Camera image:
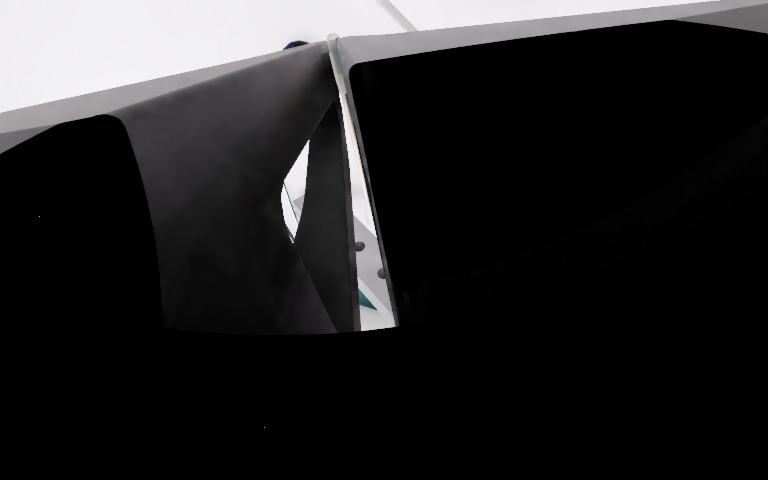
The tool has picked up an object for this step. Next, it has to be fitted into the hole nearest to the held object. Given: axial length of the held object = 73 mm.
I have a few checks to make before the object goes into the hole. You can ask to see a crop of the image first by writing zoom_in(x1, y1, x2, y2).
zoom_in(320, 180, 490, 350)
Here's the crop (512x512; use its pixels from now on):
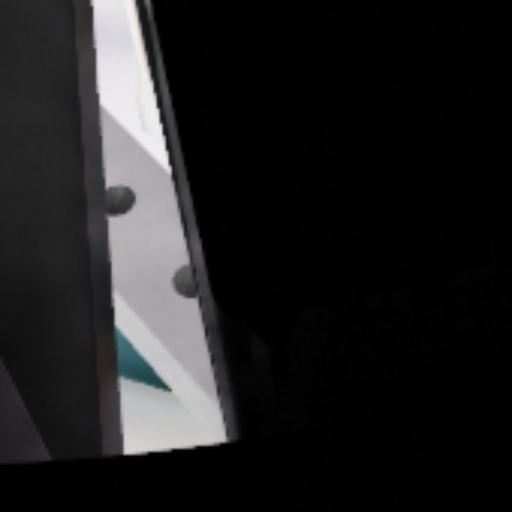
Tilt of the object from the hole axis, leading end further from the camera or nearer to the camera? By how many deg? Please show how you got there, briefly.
If it were straight, the object would be seen about 39° from end-on
It's seen about 32° from end-on
Its back end leans 39 - 32 = 7° nearer to the camera, so its leading end points further from the camera
So: 7° further
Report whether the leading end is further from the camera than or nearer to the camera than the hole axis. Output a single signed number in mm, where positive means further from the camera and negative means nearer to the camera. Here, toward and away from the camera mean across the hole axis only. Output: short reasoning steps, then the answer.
Leading end at (161, 133), hole at (192, 280)
Gap along the axis ≈ 40.2 mm
Pushed straight in, it lands at (195, 295)
Its miss has a component of 15.1 px nearer to the camera
Scale that way ≈ 5.63 px/mm
Offset = 15.1 / 5.63 = 2.7 mm
So: -2.7
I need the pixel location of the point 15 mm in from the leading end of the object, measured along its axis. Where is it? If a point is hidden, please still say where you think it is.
(146, 63)
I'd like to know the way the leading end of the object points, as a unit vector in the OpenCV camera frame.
[0.09, 0.48, 0.87]
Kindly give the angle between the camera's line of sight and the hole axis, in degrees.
31
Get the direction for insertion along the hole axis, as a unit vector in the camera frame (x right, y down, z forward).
[0.10, 0.58, 0.81]
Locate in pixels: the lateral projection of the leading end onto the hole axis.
(158, 116)
